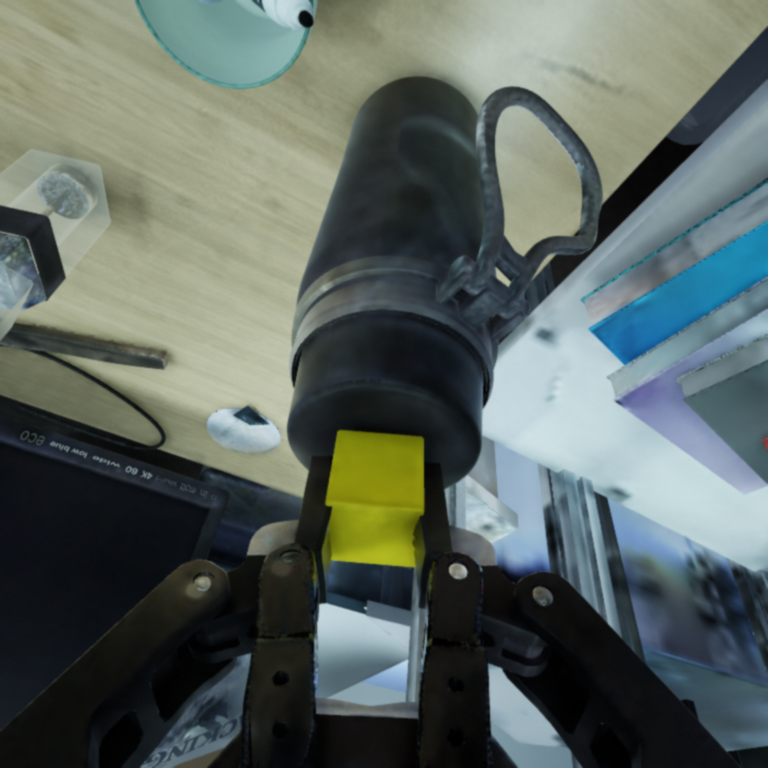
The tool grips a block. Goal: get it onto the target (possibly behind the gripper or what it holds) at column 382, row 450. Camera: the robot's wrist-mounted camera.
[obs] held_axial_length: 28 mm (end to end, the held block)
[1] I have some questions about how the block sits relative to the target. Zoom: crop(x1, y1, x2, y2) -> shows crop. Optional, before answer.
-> crop(170, 250, 570, 650)
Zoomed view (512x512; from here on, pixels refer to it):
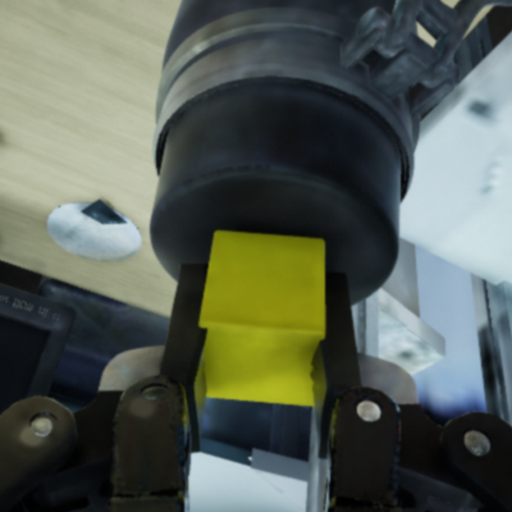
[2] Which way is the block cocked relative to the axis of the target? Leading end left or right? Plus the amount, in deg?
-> 0°
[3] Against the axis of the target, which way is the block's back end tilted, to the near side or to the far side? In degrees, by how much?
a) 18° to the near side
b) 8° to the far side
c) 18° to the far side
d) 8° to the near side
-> d
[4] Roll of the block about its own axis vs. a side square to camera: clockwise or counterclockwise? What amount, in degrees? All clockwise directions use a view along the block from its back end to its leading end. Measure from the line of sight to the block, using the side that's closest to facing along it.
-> Counterclockwise, 3°
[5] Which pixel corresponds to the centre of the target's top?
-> [272, 256]
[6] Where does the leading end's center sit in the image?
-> [268, 271]
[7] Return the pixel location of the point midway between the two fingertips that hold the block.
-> [264, 296]
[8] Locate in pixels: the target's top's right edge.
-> [393, 270]
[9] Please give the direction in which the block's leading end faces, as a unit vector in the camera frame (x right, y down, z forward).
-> [0.07, -0.62, 0.78]
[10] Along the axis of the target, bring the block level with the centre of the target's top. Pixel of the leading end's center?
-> [270, 255]
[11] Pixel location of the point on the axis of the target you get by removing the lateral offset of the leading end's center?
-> [270, 272]
